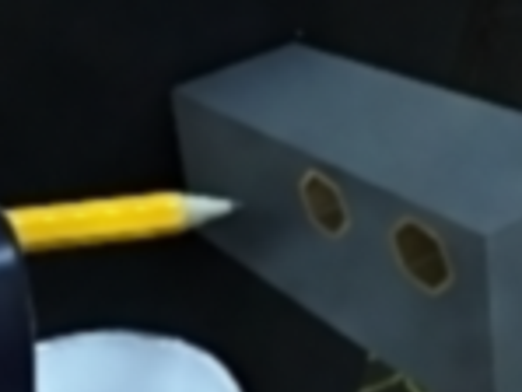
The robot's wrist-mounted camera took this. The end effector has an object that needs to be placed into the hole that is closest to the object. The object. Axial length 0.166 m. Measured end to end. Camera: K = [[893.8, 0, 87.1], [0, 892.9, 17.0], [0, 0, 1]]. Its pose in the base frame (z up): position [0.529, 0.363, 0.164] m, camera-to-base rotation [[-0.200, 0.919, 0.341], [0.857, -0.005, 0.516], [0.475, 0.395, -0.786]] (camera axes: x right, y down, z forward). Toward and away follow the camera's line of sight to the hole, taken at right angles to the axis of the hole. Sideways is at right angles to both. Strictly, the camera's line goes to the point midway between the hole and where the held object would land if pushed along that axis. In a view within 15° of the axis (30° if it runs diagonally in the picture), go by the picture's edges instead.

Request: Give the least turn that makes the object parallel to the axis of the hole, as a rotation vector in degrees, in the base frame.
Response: [-13, -4, 9]
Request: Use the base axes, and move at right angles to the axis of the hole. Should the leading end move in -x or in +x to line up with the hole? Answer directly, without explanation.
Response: +x
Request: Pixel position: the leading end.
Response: (242, 204)
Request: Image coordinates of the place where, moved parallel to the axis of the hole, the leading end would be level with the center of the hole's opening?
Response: (311, 173)
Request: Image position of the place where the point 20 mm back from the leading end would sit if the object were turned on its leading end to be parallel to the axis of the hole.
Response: (156, 243)
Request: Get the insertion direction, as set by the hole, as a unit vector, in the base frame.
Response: [-0.30, 0.95, 0.00]
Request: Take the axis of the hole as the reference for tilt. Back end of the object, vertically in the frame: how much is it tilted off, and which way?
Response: 16°, up
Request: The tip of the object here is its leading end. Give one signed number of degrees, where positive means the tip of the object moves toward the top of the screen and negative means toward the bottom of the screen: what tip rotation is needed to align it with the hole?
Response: 16
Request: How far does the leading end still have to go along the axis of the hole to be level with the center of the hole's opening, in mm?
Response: 17.8 mm
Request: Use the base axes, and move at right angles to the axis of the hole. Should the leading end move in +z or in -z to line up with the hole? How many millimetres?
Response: 4.1 mm +z
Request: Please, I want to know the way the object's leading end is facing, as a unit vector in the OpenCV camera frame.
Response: [0.96, -0.05, 0.27]
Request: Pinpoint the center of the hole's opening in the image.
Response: (323, 204)
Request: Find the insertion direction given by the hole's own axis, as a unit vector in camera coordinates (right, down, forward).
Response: [0.88, -0.28, 0.39]
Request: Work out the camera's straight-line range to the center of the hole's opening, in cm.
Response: 19.4 cm
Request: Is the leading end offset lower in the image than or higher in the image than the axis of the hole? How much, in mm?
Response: 6.5 mm higher
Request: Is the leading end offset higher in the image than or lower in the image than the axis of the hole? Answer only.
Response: Higher
